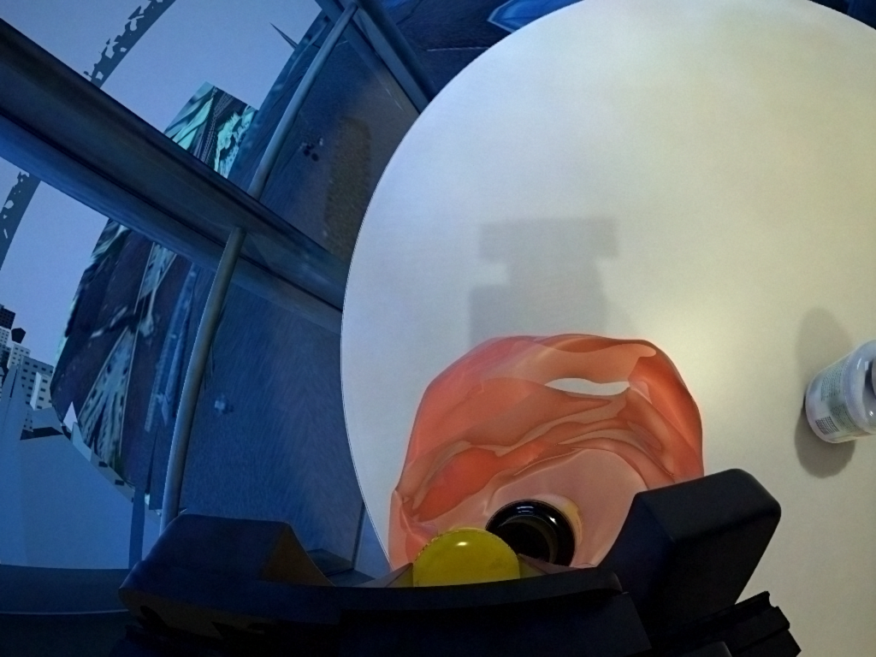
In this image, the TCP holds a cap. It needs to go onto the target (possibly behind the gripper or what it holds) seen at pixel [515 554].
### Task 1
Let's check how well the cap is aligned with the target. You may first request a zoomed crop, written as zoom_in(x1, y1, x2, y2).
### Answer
zoom_in(380, 407, 630, 657)
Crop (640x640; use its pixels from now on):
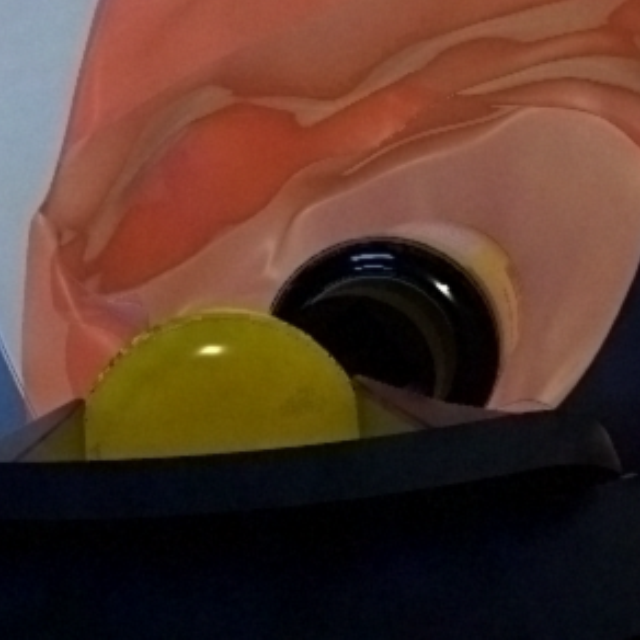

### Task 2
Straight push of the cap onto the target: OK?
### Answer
Not yet. Swing the cap's rear end 20.7 degrees left, pivoting on its leading end. Shift the cap 10.5 mm right and 2.2 mm up in the image. Then guide it straight on.
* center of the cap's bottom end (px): (221, 433)
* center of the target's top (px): (348, 377)
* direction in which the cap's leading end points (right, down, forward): [0.05, 0.37, 0.93]
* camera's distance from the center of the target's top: 19.9 cm
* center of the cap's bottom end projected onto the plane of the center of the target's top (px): (292, 388)
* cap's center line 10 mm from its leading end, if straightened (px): (197, 448)
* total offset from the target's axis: 10.8 mm
